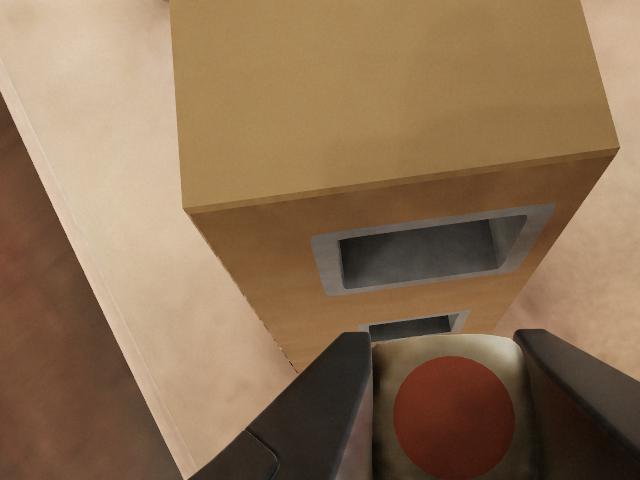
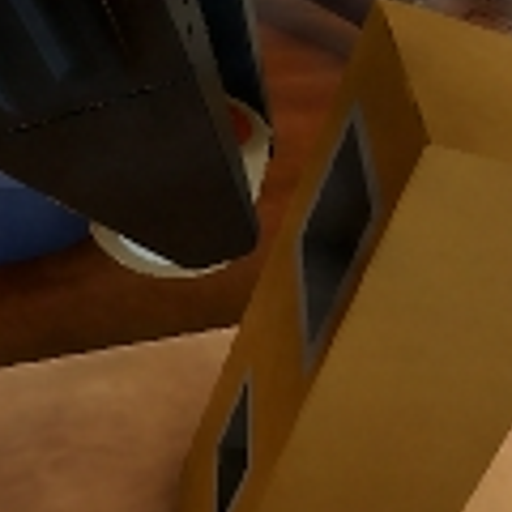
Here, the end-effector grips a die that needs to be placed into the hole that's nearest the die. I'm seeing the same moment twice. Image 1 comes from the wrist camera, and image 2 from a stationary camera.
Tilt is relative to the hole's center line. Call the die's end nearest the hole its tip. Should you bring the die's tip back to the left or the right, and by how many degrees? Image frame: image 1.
The left, 5°
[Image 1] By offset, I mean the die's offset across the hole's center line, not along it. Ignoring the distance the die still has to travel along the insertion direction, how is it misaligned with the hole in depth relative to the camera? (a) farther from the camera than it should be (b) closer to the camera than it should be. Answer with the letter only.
b
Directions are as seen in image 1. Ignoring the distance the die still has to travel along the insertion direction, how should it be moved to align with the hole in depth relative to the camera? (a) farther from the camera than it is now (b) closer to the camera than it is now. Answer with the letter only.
a
